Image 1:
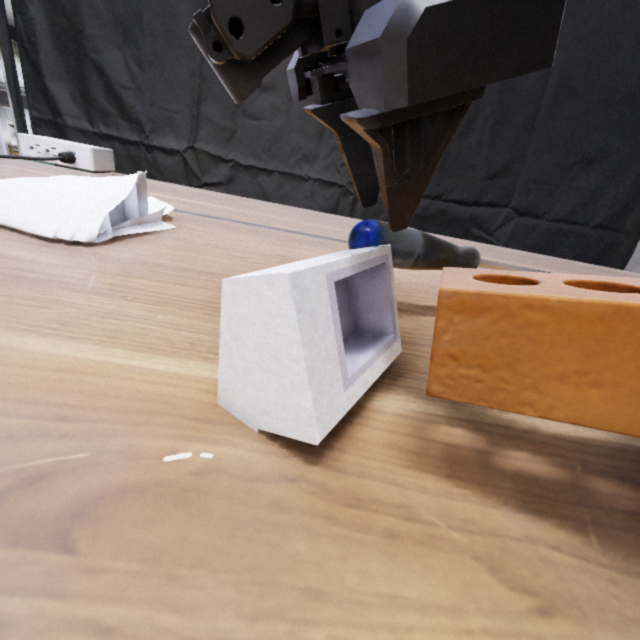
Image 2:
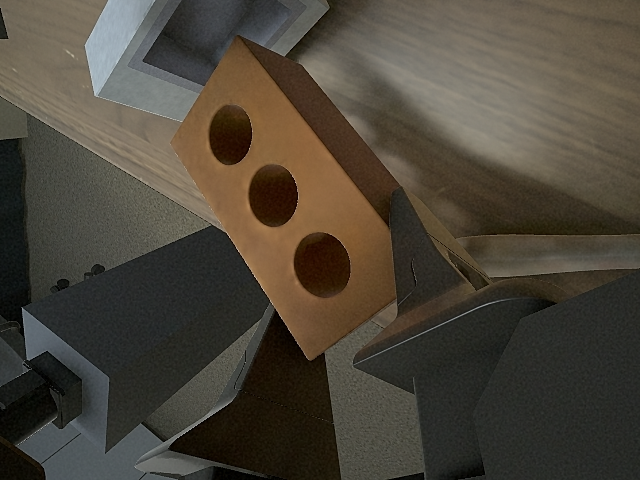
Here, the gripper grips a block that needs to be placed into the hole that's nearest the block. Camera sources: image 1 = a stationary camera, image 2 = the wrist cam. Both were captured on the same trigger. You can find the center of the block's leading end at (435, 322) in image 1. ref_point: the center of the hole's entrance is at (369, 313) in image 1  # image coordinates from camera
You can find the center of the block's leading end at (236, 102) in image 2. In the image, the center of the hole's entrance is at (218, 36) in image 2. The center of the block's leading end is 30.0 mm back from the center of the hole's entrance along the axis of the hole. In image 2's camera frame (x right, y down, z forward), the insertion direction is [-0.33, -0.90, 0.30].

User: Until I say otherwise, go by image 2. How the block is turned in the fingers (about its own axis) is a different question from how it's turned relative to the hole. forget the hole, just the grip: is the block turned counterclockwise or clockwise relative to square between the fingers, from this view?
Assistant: clockwise
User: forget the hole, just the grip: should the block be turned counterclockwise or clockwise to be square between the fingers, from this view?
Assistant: counterclockwise
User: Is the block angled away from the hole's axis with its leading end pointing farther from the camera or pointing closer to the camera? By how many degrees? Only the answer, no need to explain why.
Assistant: 1° closer
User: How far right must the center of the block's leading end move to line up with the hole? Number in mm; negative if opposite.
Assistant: 1.4
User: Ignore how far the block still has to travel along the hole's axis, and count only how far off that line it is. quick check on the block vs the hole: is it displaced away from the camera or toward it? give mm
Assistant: away from the camera, 4.8 mm
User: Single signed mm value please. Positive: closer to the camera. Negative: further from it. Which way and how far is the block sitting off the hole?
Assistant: -4.8
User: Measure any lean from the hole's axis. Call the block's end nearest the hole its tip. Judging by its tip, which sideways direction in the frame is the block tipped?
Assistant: Left
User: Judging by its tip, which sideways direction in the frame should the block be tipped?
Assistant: Right
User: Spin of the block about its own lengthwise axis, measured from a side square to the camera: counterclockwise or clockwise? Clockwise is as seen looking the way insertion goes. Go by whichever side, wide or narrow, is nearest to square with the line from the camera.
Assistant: counterclockwise
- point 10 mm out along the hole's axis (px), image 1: (390, 313)
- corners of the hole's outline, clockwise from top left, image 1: (334, 281), (385, 262), (393, 336), (348, 378)
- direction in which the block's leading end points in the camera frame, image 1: [-0.93, -0.12, 0.35]
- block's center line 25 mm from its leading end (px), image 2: (270, 148)
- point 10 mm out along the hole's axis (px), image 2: (224, 54)
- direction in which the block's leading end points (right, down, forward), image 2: [-0.56, -0.79, 0.25]
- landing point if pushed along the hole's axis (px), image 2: (217, 46)
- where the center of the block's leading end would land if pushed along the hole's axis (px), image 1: (366, 322)
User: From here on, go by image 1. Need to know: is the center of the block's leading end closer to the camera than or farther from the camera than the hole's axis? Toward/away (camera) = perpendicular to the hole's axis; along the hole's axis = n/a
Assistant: closer
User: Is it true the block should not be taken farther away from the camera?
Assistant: No
